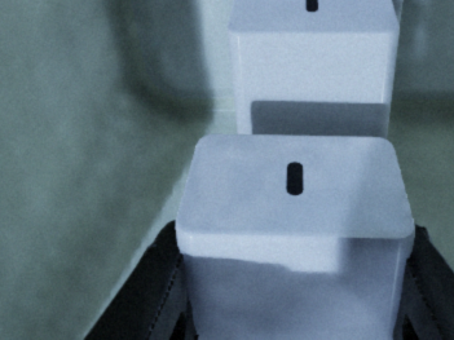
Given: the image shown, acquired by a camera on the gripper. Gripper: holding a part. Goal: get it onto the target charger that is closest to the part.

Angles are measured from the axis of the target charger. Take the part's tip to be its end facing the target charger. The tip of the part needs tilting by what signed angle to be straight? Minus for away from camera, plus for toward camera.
+7.3°
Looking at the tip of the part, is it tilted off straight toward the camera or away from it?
Away
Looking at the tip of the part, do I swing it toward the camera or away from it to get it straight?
Toward
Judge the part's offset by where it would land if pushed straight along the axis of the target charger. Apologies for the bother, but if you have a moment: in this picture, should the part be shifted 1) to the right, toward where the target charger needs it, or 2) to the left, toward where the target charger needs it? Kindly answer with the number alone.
1
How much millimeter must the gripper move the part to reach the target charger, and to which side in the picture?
4.2 mm to the right
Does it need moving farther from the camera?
No.
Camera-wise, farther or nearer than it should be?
Farther
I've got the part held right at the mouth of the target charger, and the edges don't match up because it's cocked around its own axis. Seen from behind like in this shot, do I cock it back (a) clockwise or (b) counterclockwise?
b
